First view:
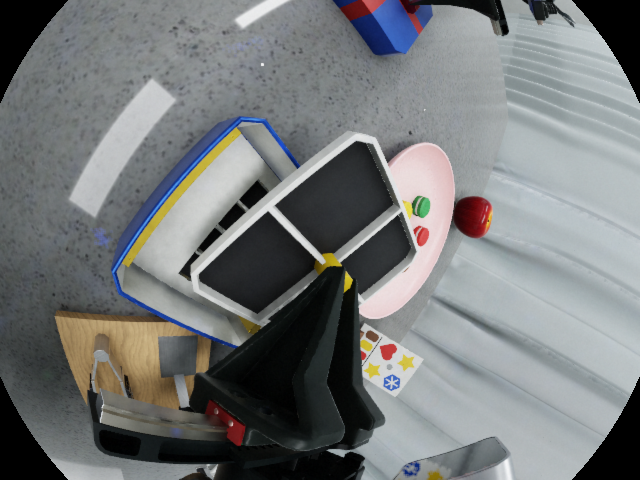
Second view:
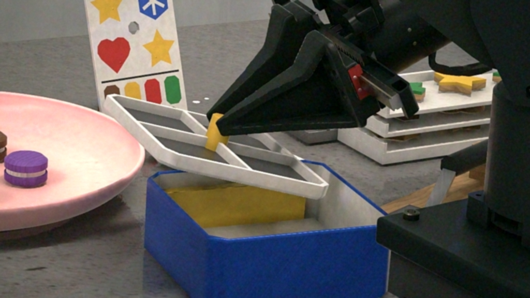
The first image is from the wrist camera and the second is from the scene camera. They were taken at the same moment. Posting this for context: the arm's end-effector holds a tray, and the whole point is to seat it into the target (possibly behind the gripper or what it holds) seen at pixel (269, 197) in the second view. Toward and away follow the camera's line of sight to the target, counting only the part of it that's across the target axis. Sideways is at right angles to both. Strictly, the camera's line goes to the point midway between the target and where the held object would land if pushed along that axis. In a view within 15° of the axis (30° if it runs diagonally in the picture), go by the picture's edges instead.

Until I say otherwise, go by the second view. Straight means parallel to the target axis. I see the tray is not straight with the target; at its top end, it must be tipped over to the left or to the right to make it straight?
It must be tipped to the left.

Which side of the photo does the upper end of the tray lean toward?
The right.

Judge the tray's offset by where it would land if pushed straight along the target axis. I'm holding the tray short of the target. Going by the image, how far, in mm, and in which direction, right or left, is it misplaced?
35.3 mm, left

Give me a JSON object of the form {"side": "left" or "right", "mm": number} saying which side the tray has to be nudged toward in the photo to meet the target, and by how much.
{"side": "right", "mm": 35.3}

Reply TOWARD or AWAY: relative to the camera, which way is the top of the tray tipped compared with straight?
AWAY

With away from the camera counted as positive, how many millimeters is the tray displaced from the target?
12.7 mm
